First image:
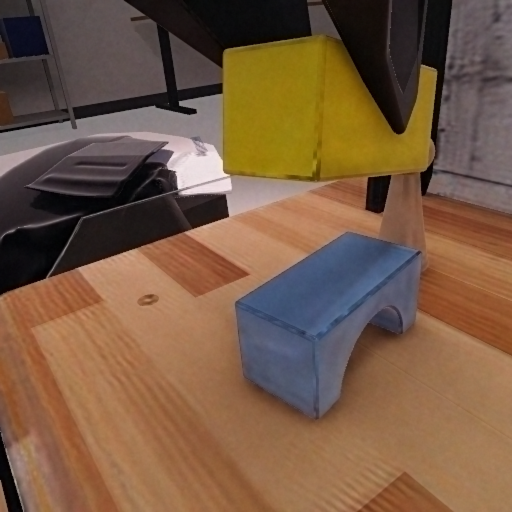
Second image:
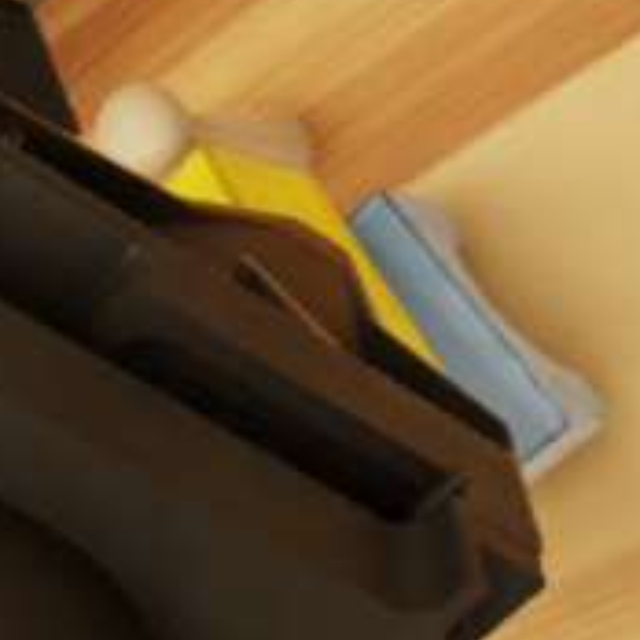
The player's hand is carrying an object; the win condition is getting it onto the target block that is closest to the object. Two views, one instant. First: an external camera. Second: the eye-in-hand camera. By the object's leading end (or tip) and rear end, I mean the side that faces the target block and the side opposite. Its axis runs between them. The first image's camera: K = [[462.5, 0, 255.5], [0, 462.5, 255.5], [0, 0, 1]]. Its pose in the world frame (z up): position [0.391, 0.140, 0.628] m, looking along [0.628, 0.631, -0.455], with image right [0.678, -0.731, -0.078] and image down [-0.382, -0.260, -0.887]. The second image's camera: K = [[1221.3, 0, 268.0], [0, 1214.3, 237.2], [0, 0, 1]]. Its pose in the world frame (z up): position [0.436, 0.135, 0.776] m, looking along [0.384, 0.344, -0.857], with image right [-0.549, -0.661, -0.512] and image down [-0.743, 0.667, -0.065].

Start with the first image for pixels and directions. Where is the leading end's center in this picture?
(334, 172)
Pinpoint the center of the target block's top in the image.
(334, 273)
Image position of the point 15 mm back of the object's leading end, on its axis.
(337, 116)
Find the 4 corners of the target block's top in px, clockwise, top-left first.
(231, 301), (347, 229), (425, 249), (316, 340)
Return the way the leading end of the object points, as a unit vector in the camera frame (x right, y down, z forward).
[-0.02, 0.97, 0.25]
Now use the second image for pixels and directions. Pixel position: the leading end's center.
(341, 351)
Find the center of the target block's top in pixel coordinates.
(416, 348)
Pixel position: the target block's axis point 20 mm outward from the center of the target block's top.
(371, 349)
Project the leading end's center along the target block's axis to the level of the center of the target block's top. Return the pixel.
(418, 349)
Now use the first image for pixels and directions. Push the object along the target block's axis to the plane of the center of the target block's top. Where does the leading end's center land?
(334, 274)
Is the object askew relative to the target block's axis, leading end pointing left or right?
left
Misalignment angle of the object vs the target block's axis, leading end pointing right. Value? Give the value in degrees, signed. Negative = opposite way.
-3.5
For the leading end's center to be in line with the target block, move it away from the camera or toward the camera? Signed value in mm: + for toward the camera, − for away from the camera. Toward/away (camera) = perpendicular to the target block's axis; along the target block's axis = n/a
-0.5
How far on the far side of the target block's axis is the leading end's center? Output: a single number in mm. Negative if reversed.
-0.5
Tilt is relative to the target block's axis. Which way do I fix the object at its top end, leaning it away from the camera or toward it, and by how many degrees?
Toward the camera, 13.3°
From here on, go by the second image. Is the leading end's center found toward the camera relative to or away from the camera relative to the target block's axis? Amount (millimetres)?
toward, 0.4 mm
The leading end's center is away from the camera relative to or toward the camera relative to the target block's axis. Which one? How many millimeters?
toward, 0.4 mm
